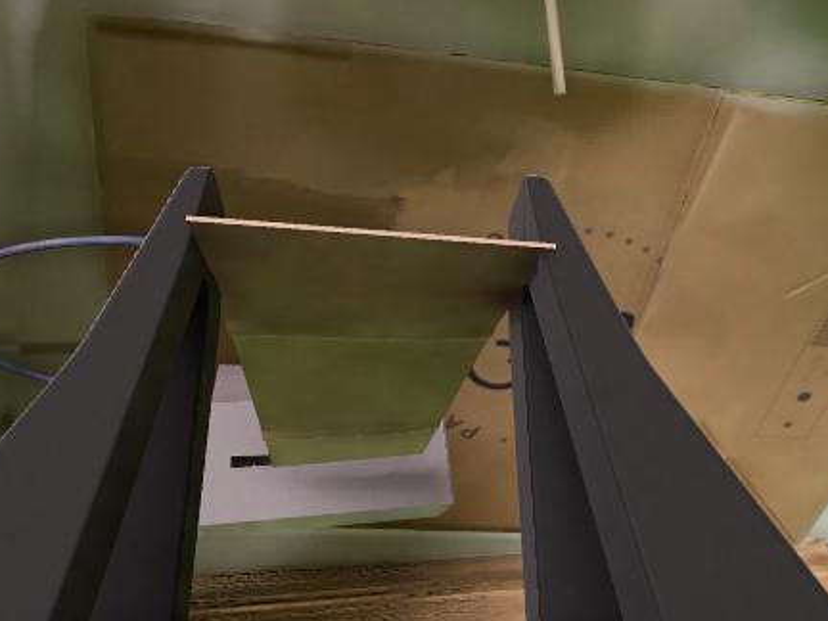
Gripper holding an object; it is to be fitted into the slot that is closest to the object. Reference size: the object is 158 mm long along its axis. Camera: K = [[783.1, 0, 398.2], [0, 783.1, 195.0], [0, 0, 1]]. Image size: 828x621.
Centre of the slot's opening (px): [306, 456]
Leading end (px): [348, 459]
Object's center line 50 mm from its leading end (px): [352, 422]
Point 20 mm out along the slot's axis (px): [308, 443]
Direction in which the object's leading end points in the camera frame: [-0.07, 0.48, 0.88]
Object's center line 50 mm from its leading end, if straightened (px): [365, 419]
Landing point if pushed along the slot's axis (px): [344, 470]
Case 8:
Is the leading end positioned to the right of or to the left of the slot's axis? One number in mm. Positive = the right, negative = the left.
12.2
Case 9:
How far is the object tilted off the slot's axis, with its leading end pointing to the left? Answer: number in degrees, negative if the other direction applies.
-4
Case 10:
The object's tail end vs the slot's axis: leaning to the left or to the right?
Left
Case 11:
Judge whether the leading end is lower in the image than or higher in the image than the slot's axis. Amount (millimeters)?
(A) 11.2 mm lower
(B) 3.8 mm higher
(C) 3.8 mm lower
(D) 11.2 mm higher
C
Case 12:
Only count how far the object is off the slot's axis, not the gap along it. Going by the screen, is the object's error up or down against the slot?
The error is down on the screen.
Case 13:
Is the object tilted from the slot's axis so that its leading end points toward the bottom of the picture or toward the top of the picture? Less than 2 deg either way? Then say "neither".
neither
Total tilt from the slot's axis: 4 deg
